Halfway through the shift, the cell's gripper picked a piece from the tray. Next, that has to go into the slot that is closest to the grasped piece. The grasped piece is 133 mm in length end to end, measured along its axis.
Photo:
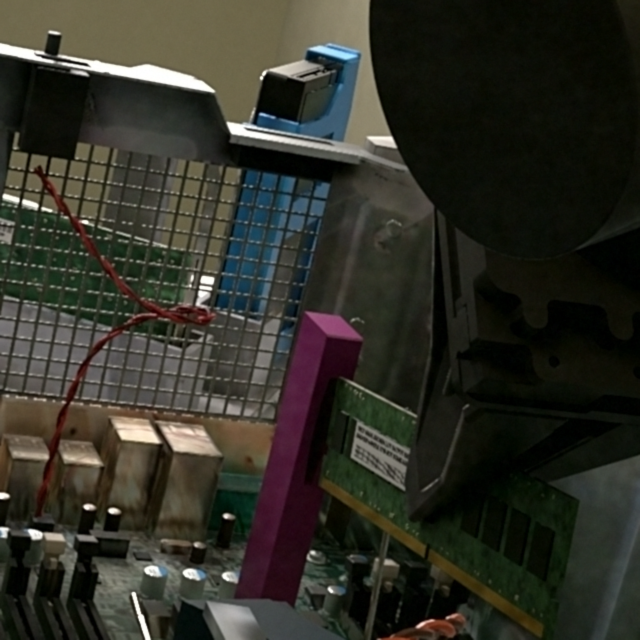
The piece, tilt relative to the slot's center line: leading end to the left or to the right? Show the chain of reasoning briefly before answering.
Leading end at (330, 431)
50 mm back along its center line: (402, 475)
If it were straight, that would be at (394, 505)
The difference has a component of 9.3 px to the right
At about 3.71 px/mm, that's 9.3 / 3.71 = 2.5 mm
Its rear end leans asin(2.5 / 50) = 3° that way, so its leading end points to the left
=> left

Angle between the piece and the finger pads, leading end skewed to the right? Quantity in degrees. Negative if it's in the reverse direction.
+1

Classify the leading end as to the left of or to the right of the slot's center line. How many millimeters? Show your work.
Leading end at (330, 431), slot at (321, 431)
Gap along the axis ≈ 6.1 mm
Pushed straight in, it lands at (323, 423)
Its miss has a component of 2.3 px to the right
Scale that way ≈ 3.38 px/mm
Offset = 2.3 / 3.38 = 0.7 mm
=> right, 0.7 mm

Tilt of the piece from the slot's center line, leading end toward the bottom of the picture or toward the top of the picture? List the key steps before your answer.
Leading end at (330, 431)
50 mm back along its center line: (402, 475)
If it were straight, that would be at (394, 505)
The difference has a component of 28.2 px toward the top of the picture
At about 3.57 px/mm, that's 28.2 / 3.57 = 7.9 mm
Its rear end leans asin(7.9 / 50) = 9° that way, so its leading end points toward the bottom of the picture
=> down

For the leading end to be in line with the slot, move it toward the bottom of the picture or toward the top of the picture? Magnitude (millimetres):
down, 2.6 mm

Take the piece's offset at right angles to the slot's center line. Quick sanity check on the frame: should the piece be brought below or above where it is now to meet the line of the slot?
Below
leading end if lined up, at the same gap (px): (328, 440)
